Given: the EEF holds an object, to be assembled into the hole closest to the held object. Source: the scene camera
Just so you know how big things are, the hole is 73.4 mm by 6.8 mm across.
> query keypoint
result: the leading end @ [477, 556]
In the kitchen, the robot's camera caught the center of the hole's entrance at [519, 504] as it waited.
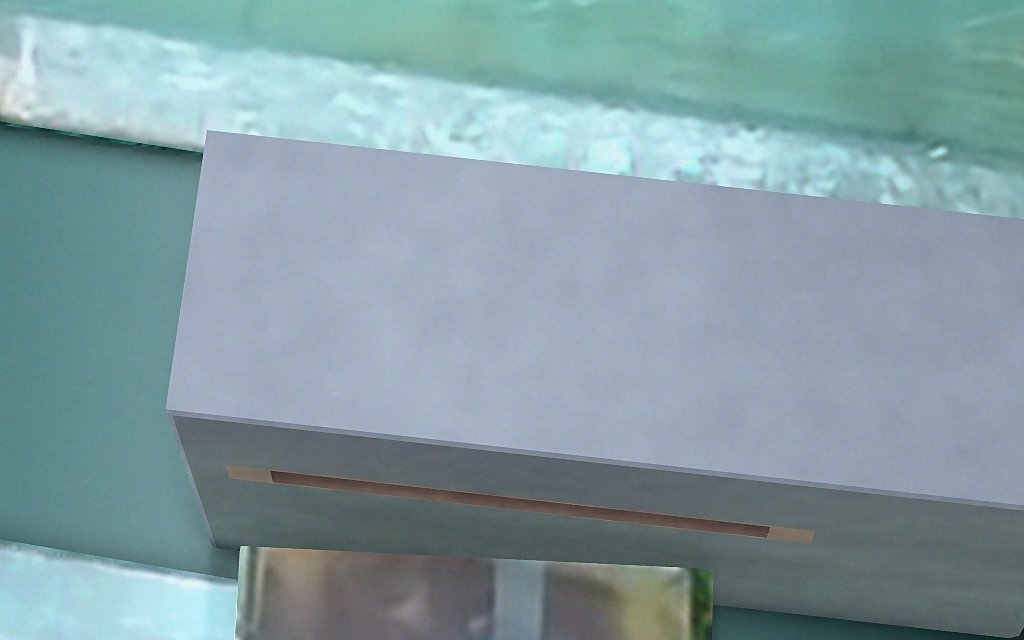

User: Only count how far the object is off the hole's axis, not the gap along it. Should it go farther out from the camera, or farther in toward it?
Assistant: Farther in toward the camera, 2.7 mm.
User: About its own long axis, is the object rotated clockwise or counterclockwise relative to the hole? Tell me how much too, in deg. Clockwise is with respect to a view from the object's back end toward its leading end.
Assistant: Clockwise, 6.6°
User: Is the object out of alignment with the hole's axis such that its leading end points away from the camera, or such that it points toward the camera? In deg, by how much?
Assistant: Away, 3.1°
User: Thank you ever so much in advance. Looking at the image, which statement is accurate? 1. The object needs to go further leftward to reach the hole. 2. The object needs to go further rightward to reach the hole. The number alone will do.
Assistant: 2
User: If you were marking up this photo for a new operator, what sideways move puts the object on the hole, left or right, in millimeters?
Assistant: Right, 5.2 mm
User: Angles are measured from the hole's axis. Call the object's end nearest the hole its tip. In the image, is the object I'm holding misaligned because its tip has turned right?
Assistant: No
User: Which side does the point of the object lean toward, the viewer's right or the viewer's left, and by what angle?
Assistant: The viewer's left, 4.5°
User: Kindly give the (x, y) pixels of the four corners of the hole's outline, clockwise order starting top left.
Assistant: [270, 470], [769, 526], [767, 537], [273, 482]
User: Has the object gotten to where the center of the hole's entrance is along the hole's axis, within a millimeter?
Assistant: No
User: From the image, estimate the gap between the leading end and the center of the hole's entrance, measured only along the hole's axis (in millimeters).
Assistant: 7.9 mm
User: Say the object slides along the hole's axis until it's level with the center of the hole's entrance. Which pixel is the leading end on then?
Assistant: [483, 504]
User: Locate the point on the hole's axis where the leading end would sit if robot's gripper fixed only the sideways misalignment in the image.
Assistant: [513, 556]
